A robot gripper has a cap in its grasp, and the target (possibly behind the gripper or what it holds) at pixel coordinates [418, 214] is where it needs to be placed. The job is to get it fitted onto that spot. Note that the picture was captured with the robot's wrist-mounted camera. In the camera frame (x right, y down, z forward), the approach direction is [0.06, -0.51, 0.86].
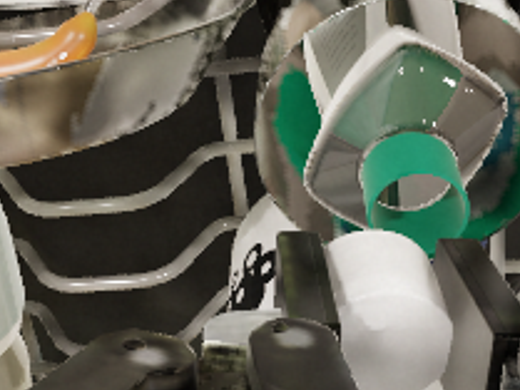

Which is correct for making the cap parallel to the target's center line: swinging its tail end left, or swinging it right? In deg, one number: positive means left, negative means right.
5
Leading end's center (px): (367, 285)
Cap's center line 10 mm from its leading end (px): (376, 319)
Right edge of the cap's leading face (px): (433, 272)
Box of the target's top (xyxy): [366, 170, 469, 255]
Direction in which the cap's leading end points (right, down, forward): [-0.02, -0.49, 0.87]
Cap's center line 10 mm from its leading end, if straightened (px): (371, 321)
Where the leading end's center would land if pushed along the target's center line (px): (359, 211)
